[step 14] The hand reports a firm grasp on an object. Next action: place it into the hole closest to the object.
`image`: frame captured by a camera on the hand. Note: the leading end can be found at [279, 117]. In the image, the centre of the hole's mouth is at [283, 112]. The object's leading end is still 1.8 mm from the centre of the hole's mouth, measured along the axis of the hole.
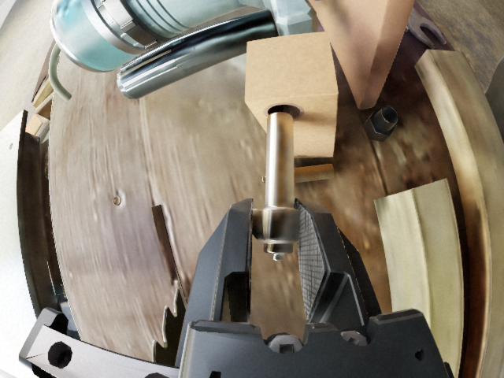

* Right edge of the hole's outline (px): [300, 112]
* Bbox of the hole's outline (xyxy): [267, 104, 300, 118]
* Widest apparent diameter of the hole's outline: 33 px
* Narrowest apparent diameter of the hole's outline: 14 px
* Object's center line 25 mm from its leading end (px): [279, 169]
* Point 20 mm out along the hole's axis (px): [284, 153]
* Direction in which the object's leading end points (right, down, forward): [0.04, -0.98, 0.21]
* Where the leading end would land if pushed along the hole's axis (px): [279, 114]
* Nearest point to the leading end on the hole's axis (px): [284, 115]
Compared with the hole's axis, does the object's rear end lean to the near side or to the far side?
Near side
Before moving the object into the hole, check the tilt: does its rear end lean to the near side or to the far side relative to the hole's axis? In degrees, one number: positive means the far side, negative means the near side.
-4
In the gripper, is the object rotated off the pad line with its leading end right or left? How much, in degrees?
1° right
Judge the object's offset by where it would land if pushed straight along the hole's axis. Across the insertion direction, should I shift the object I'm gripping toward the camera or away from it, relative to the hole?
I should shift it toward the camera.
